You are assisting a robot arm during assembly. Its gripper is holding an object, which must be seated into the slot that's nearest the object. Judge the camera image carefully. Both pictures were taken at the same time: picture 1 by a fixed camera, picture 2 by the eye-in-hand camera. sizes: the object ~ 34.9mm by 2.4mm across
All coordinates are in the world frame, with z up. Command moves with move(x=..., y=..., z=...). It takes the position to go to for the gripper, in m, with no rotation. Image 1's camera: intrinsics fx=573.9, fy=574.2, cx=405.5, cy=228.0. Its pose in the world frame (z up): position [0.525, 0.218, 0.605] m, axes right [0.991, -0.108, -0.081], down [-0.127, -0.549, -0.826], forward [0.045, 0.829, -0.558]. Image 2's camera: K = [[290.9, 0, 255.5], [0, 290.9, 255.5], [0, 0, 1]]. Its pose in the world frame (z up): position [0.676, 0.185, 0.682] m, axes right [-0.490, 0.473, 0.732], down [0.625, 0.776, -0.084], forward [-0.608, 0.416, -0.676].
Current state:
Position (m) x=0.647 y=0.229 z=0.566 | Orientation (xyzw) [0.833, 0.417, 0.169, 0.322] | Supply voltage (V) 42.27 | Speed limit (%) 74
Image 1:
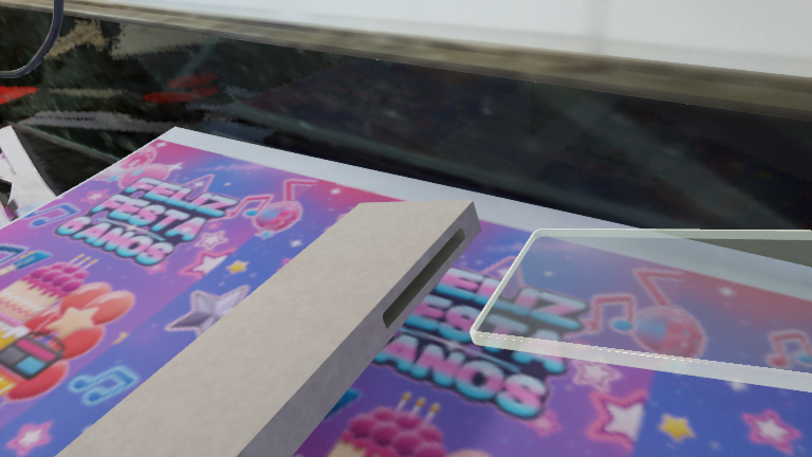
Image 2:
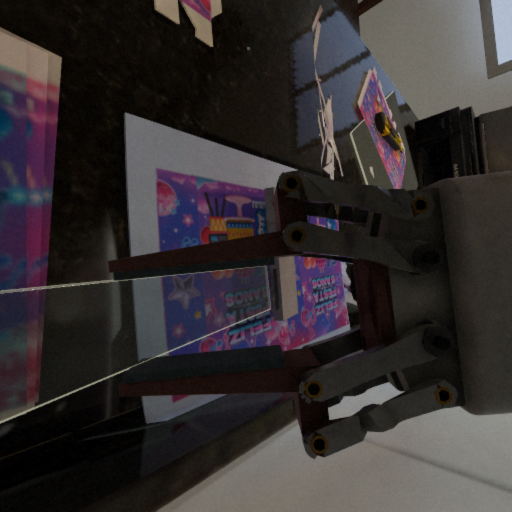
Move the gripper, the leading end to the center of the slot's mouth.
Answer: move(x=0.633, y=0.245, z=0.558)
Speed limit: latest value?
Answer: 74%
